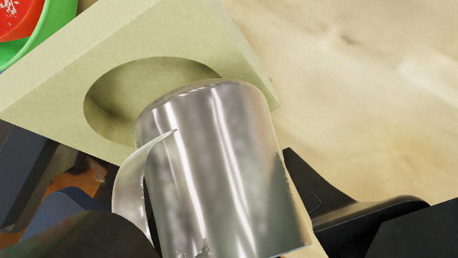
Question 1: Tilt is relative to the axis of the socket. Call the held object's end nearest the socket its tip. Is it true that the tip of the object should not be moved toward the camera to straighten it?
Yes
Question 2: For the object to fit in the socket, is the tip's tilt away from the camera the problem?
No
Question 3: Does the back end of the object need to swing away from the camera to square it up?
No
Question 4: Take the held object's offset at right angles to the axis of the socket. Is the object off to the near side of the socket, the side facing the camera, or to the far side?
far
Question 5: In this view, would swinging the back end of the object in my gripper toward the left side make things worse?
No
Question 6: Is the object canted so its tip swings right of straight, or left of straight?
Left
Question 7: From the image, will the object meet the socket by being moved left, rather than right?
Yes
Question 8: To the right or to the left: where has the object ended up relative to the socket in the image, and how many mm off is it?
To the right, 21.0 mm
